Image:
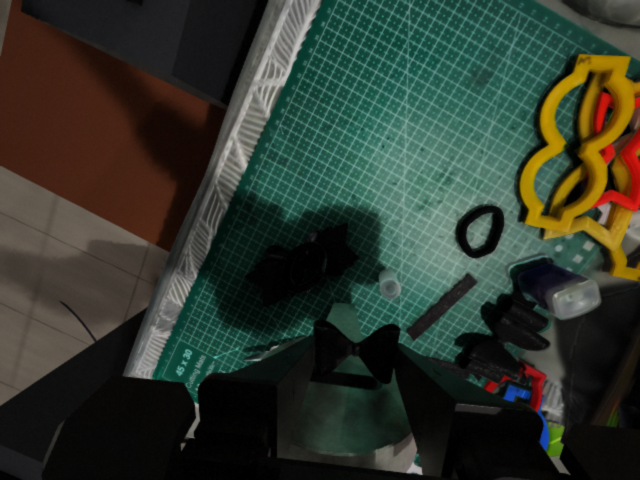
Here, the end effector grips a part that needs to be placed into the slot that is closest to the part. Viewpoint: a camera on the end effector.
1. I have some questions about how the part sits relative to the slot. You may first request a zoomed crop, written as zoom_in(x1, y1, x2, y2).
zoom_in(230, 240, 470, 480)
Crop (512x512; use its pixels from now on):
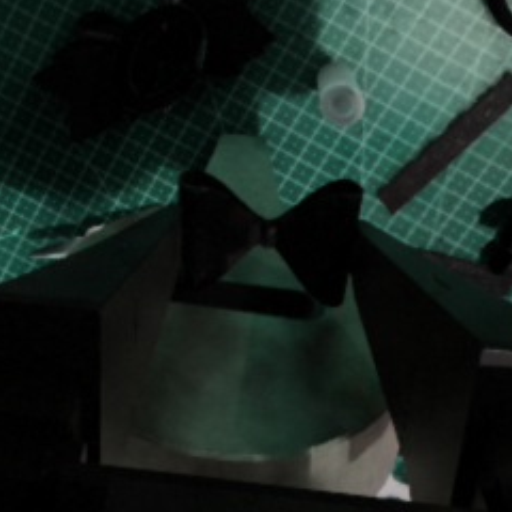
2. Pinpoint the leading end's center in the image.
(261, 290)
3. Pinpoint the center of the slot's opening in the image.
(225, 295)
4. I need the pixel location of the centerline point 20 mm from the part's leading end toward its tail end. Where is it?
(266, 227)
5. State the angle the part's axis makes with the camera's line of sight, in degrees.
51
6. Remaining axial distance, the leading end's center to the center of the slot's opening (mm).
3.1 mm
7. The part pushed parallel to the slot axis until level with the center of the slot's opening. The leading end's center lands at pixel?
(260, 300)
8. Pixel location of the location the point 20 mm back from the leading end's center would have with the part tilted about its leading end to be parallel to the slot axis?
(266, 225)
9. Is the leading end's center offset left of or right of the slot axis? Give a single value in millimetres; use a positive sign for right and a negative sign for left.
9.7
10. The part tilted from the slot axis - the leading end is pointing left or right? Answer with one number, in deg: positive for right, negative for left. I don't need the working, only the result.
0
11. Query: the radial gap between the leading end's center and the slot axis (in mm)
9.7
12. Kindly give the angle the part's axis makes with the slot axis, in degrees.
3
